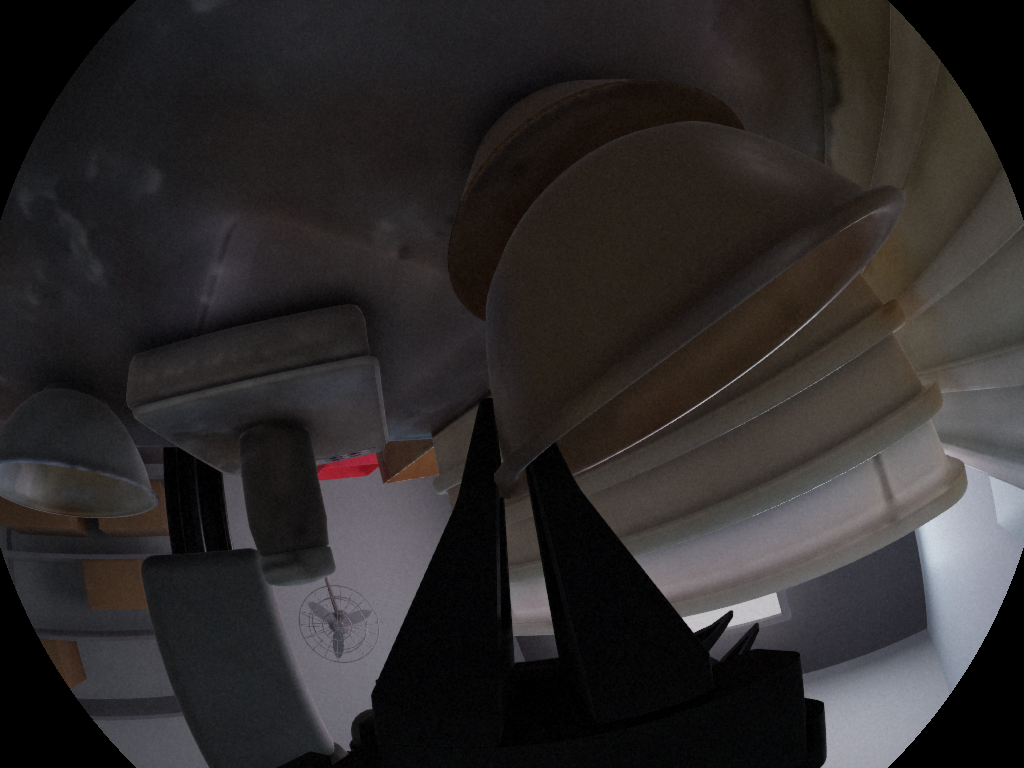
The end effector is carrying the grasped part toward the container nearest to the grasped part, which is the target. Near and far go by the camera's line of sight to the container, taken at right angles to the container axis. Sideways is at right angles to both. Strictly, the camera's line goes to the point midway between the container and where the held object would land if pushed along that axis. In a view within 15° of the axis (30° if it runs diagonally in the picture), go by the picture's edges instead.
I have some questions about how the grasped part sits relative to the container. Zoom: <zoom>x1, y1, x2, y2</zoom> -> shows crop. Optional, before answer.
<zoom>270, 0, 890, 620</zoom>
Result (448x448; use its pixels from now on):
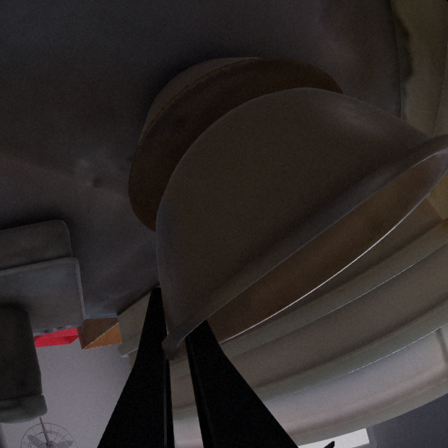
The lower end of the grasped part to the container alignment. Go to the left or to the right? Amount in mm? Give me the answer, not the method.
Right, 0.7 mm
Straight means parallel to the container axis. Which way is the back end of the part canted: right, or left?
It's canted right.
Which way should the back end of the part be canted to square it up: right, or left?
It should be canted left.
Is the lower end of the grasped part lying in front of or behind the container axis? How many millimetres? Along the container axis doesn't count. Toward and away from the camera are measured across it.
In front, 10.4 mm
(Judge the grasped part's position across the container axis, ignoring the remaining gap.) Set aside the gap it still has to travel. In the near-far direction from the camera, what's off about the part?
It's too near the camera.
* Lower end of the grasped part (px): (254, 177)
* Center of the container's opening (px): (250, 168)
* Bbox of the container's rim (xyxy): [130, 60, 343, 235]
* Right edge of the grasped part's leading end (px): (329, 121)
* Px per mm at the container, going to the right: 1.8
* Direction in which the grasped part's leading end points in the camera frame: [-0.44, -0.83, 0.35]
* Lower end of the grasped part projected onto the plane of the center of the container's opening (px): (242, 160)
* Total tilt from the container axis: 6.8°
